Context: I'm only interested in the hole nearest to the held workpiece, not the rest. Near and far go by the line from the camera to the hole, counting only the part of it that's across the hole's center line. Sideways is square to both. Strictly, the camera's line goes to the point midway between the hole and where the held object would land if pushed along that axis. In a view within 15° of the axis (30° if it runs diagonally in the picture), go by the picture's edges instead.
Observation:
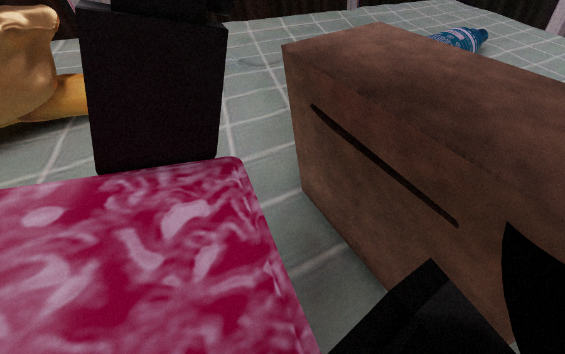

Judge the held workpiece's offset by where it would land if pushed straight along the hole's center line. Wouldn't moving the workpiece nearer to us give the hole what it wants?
No

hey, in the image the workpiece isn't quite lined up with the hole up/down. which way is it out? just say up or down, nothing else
down

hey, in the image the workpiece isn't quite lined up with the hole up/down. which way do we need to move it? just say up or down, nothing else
up

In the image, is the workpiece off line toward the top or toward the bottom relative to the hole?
Toward the bottom

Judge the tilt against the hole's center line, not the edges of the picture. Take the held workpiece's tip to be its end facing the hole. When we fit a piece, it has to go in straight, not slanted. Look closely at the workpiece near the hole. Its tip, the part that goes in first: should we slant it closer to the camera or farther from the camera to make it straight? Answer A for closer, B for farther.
A

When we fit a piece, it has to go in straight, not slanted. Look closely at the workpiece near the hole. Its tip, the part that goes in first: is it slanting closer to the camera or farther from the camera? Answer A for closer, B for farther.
B

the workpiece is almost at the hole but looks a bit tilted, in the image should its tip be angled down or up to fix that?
its tip should be angled up.

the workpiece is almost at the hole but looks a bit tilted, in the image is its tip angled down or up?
its tip is angled down.

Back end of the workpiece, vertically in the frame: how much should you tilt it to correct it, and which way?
17°, down
